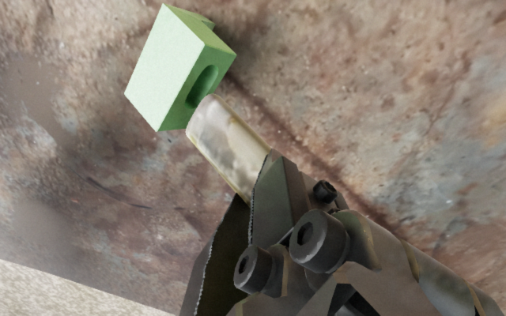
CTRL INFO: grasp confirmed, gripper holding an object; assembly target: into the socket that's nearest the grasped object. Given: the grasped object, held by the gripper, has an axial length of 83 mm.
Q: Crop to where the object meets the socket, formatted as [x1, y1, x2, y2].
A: [100, 0, 290, 190]
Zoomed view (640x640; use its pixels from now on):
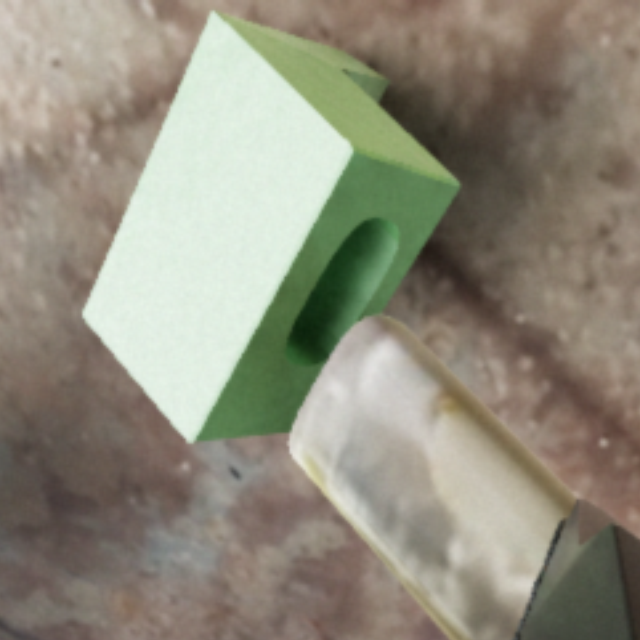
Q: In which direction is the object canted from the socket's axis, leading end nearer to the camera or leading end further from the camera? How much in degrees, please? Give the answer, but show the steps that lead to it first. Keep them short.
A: If it were straight, the object would be seen about 62° from end-on
It's seen about 55° from end-on
Its tail end leans 62 - 55 = 7° nearer to the camera, so its leading end points further from the camera
Answer: 7° further
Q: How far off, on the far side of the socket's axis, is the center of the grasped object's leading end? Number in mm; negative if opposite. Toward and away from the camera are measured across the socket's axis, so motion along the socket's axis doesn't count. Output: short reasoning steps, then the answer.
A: Leading end at (339, 386), socket at (341, 296)
Gap along the axis ≈ 11.9 mm
Pushed straight in, it lands at (286, 327)
Its miss has a component of 15.0 px nearer to the camera
Scale that way ≈ 4.07 px/mm
Offset = 15.0 / 4.07 = 3.7 mm
Answer: -3.7
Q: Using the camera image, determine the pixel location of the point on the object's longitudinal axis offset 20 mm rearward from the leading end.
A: (432, 483)
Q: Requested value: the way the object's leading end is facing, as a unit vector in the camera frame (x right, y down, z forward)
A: [-0.65, -0.67, 0.35]
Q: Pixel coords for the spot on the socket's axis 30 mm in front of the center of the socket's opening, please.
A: (480, 441)
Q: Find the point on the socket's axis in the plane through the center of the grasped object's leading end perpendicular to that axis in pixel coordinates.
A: (395, 352)
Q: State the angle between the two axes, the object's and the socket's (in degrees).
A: 7
